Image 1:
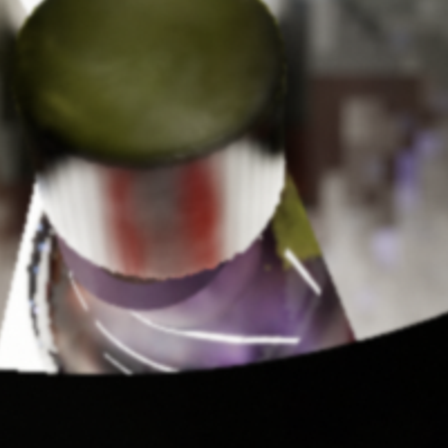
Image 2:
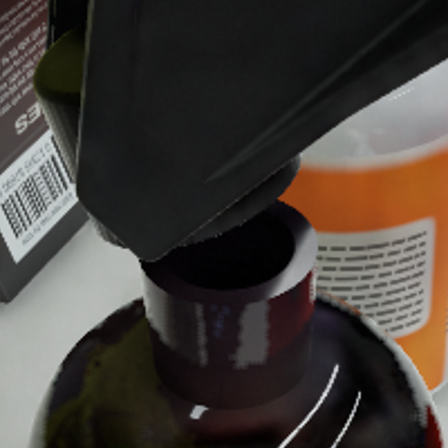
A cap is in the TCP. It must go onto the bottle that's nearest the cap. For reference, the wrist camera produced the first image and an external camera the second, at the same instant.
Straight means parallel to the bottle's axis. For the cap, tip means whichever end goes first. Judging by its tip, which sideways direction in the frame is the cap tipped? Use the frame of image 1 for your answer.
Left
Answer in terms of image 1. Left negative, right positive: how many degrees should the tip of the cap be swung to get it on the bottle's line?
11°
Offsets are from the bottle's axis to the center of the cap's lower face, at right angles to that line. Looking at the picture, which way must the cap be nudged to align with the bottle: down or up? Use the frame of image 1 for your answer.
Down
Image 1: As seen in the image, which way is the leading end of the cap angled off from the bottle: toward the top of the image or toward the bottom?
bottom
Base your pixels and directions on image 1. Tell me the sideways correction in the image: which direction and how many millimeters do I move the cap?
Left, 3 mm
